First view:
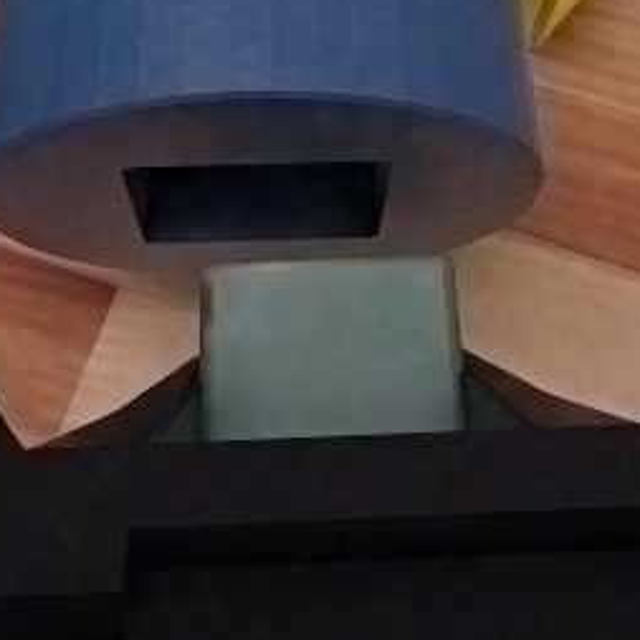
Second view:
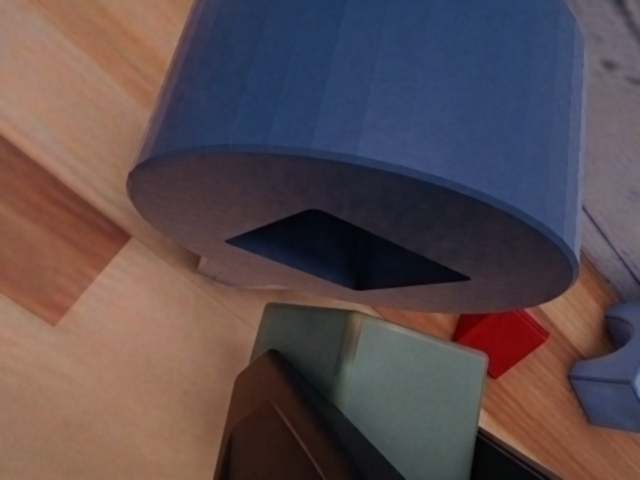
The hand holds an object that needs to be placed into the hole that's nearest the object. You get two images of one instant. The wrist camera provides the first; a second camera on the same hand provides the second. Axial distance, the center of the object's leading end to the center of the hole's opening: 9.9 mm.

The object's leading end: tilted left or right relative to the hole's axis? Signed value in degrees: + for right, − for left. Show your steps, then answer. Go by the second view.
Leading end at (371, 325)
10 mm back along its center line: (358, 381)
If it were straight, that would be at (361, 382)
The difference has a component of 2.6 px left
At about 5.82 px/mm, that's 2.6 / 5.82 = 0.4 mm
Its tail end leans asin(0.4 / 10) = 2° that way, so its leading end points right
Final answer: 2

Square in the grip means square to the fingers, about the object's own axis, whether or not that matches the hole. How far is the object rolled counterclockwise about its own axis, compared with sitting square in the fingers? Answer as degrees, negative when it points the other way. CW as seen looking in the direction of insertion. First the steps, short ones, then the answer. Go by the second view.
Across its leading end, its midline runs from (301, 302) to (430, 343)
Square in the fingers, that would run from (301, 302) to (431, 344)
So it's rolled about 1° clockwise
Final answer: -1

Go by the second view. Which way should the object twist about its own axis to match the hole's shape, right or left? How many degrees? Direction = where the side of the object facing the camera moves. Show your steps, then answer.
Across its leading end, its midline runs from (301, 302) to (430, 343)
Matched to the hole, that would run from (301, 302) to (430, 343)
So it's rolled about 0°
Final answer: 0°

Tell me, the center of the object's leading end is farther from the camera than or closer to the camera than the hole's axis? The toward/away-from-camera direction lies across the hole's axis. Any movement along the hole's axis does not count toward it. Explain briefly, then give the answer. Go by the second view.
The second view: leading end at (371, 325), hole at (340, 259)
The first view: leading end at (323, 276), hole at (259, 205)
Let g be the gap along the axis, d the offset away from the second view's camera, and s the offset to the right in the second view
s ≈ 7.7 mm
In the second view it looks 10.3 mm out along the axis: 0.96 g + 0.28 d - 0.01 s = 10.3
In the first view it looks 8.1 mm across the axis (right is positive): 0.6 d + 0.8 s = 8.1
Solving: g = 9.9 mm, d = 3.2 mm
Final answer: farther

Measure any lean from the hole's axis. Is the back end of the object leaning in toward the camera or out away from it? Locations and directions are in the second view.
away

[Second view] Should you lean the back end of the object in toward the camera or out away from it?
toward
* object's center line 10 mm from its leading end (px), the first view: (326, 361)
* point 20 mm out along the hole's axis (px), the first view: (260, 366)
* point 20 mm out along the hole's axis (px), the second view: (316, 371)
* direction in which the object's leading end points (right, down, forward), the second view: [0.25, -0.94, 0.23]
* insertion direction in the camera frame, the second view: [0.21, -0.93, 0.31]
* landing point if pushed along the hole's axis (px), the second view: (380, 272)
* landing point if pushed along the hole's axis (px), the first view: (321, 199)

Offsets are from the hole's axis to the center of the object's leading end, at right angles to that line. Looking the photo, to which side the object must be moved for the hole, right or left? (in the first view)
Left
